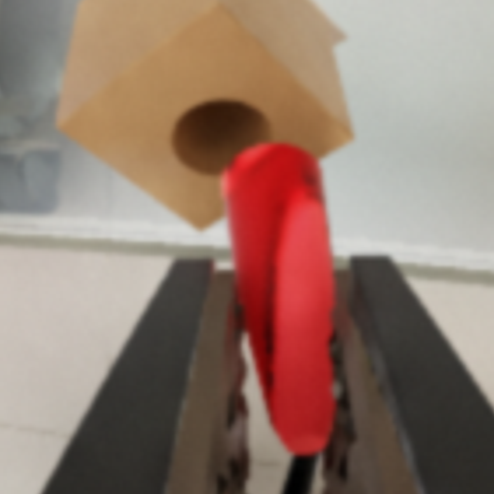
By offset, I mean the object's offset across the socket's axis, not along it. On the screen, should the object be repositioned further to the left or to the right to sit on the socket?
It should be repositioned further to the left.
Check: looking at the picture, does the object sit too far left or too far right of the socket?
Too far right
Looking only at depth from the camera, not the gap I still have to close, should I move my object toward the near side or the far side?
Toward the far side.
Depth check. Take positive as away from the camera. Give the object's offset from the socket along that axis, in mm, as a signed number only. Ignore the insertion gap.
-2.7
